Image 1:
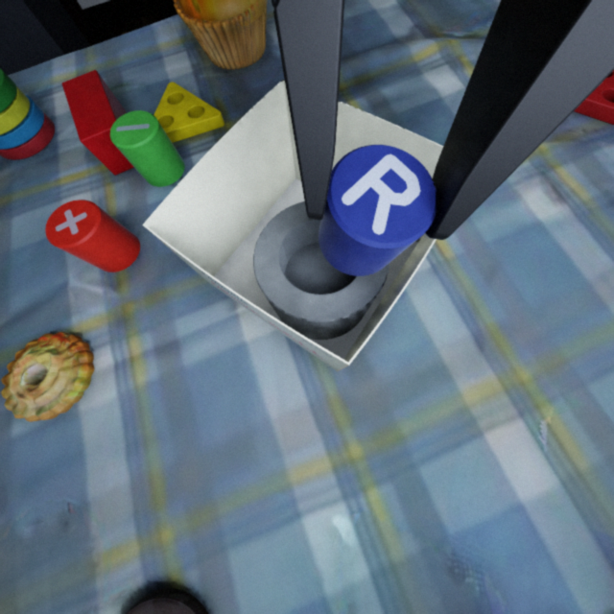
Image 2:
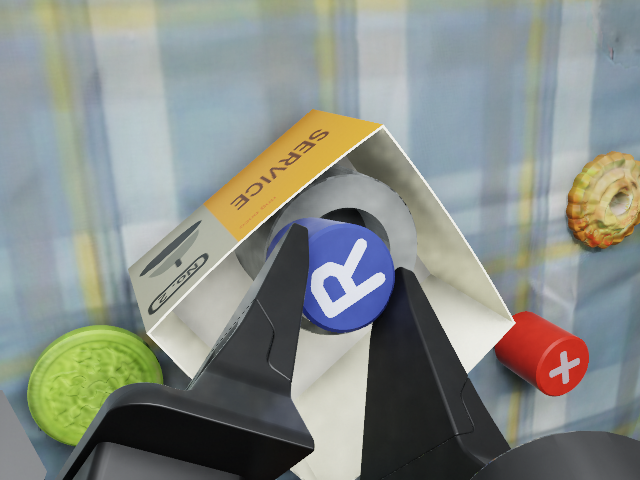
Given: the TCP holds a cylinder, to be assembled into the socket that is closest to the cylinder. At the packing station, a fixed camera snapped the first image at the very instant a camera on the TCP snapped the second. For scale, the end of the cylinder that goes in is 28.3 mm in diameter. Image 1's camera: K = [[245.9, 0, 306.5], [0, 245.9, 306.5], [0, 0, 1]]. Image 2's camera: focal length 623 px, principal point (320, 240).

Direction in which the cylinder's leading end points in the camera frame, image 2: [-0.32, -0.10, 0.94]

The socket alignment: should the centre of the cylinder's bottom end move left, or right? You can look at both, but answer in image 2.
Right

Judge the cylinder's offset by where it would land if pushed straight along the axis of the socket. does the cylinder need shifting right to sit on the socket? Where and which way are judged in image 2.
yes
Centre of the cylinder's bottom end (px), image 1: (356, 239)
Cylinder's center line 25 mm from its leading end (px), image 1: (379, 200)
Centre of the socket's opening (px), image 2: (344, 257)
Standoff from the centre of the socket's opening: 5.6 mm
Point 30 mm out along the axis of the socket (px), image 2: (389, 290)

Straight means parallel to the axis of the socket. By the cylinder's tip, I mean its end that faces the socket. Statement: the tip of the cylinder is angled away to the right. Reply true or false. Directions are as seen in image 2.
true

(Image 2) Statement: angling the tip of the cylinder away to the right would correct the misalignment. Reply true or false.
false
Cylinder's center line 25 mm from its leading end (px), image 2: (340, 277)
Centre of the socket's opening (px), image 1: (320, 255)
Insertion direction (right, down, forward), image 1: [0.06, 0.28, 0.96]
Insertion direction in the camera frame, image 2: [-0.37, -0.27, 0.89]

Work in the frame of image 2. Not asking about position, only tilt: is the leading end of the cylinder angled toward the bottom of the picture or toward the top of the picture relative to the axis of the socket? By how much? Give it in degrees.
Down, 10 degrees
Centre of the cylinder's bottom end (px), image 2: (310, 264)
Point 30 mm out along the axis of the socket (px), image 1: (319, 200)
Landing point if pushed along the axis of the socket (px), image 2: (304, 258)
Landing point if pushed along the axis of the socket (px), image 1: (354, 247)

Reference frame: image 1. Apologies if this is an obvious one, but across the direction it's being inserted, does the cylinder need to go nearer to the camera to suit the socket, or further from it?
nearer
